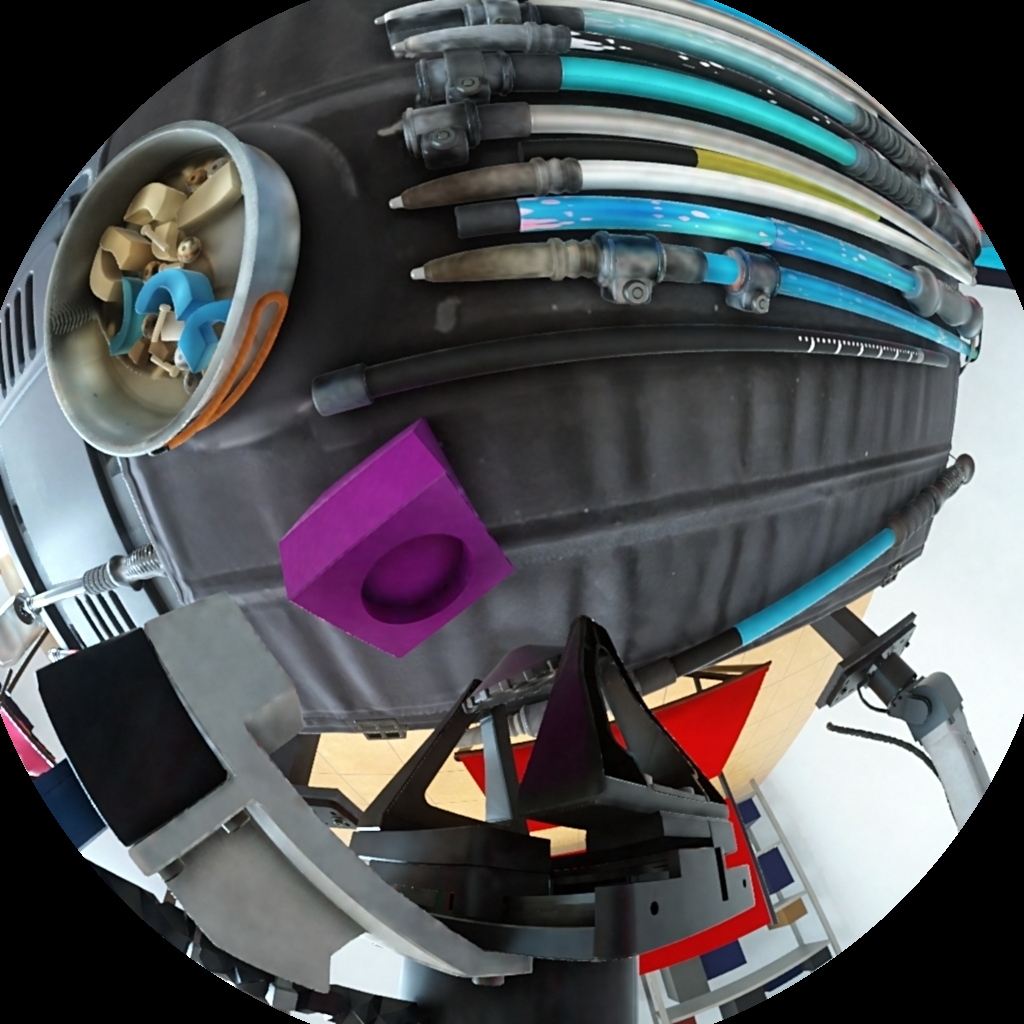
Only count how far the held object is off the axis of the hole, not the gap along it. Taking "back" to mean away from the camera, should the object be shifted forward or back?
forward

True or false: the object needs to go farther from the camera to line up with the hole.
False

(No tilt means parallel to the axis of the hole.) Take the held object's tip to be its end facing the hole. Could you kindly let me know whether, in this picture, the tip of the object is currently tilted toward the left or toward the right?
The tip is tilted toward the right.

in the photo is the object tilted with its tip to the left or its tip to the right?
right

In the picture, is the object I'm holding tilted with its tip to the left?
No

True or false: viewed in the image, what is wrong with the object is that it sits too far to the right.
True

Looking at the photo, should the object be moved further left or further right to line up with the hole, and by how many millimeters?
Further left, 17 mm

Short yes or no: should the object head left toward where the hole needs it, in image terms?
Yes

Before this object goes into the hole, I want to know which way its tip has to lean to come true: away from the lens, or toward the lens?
Away from the lens
